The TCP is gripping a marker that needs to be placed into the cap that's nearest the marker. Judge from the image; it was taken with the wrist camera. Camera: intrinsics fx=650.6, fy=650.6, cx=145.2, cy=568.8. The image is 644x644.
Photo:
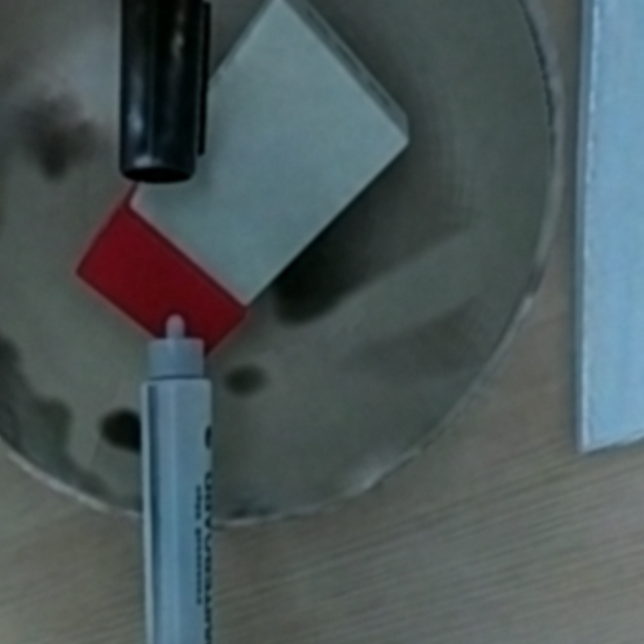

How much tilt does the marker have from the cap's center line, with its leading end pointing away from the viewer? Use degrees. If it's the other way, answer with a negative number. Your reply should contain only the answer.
7
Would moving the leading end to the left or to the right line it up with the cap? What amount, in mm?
4.3 mm left
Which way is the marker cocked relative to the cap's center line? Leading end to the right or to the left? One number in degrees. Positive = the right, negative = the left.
-3
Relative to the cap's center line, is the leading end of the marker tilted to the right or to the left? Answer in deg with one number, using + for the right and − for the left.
-3
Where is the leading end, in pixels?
[175, 315]
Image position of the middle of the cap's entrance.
[157, 176]
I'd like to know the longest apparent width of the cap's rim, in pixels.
66
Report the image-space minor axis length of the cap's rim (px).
16
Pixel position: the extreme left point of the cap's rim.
[124, 175]
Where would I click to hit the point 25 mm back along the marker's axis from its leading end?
[176, 438]
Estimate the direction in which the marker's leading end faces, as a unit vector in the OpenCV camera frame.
[-0.02, -0.98, -0.22]
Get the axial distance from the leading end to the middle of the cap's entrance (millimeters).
24.8
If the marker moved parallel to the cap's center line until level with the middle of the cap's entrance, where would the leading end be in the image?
[180, 178]
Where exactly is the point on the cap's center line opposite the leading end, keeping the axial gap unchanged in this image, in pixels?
[154, 314]
